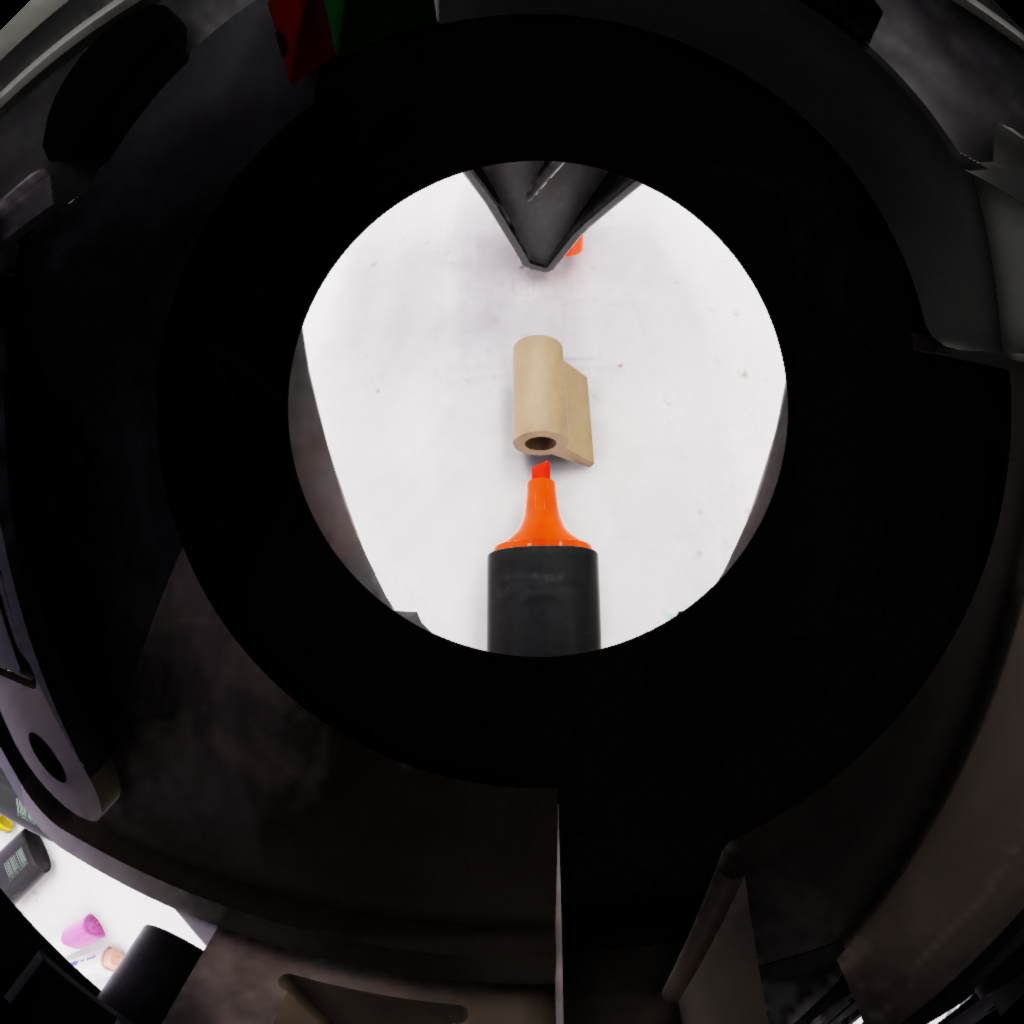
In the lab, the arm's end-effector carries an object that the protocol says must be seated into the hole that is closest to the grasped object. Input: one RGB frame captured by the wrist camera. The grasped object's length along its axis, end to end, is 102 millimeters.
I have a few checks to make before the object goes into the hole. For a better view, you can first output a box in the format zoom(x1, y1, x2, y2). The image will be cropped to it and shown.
zoom(440, 350, 660, 570)
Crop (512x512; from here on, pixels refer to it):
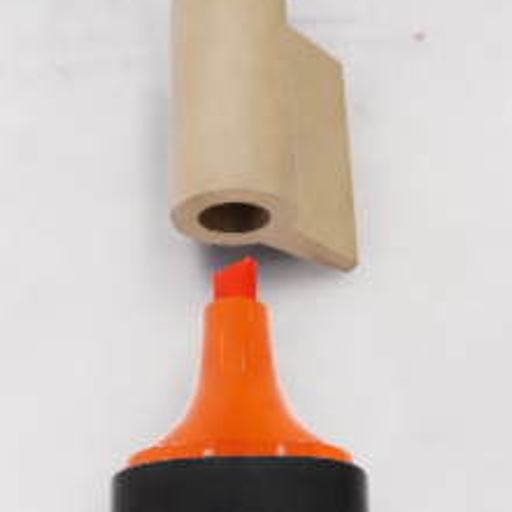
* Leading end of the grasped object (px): (235, 261)
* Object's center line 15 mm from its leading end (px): (238, 376)
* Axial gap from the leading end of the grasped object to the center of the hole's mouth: 9.0 mm
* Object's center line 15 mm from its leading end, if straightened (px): (238, 382)
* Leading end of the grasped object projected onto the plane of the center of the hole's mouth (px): (234, 194)

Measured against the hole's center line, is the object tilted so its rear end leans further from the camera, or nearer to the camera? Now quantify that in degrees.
Nearer, 6°

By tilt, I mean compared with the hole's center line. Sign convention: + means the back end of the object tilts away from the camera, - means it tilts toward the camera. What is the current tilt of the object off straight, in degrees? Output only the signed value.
-6

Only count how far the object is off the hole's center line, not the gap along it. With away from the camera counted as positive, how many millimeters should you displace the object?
6.4 mm

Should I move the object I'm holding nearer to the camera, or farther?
I should move it farther.
